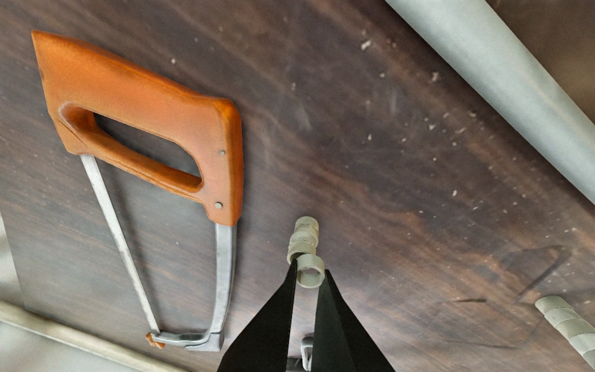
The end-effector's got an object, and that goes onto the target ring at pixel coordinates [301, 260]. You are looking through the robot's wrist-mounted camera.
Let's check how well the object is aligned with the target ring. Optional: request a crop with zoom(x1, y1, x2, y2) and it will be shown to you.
zoom(270, 210, 370, 310)
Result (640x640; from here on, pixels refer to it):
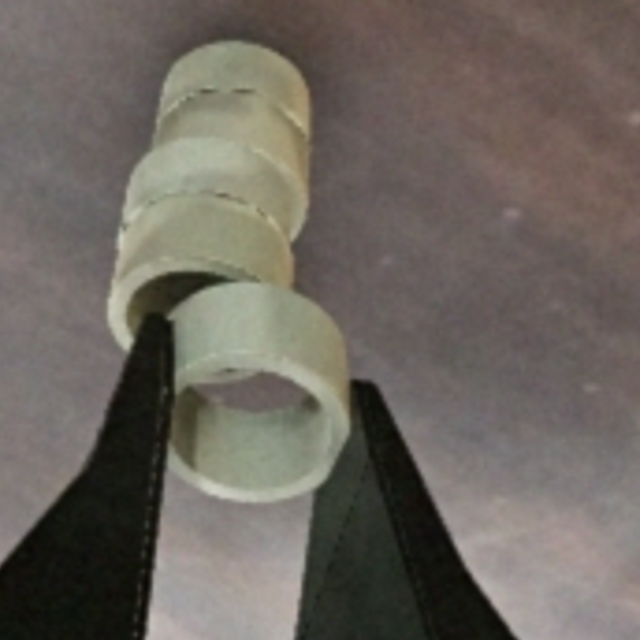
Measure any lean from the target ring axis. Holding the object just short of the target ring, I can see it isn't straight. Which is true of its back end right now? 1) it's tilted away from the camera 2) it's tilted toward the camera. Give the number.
2
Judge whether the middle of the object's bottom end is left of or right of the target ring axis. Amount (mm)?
6.3 mm right
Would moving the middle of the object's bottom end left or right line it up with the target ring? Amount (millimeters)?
6.3 mm left
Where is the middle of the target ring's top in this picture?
[198, 323]
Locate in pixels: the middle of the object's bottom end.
[251, 354]
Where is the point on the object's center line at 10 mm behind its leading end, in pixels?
[248, 427]
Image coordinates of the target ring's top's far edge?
[194, 385]
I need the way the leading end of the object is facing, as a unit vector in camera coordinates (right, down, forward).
[0.09, -0.38, 0.92]
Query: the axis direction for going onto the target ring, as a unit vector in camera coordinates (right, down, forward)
[0.11, -0.47, 0.88]
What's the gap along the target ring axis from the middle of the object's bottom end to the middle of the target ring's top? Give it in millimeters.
3.4 mm
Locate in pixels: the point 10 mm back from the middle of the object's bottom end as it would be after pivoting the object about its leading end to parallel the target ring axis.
[246, 434]
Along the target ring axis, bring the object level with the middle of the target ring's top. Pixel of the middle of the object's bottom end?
[252, 329]
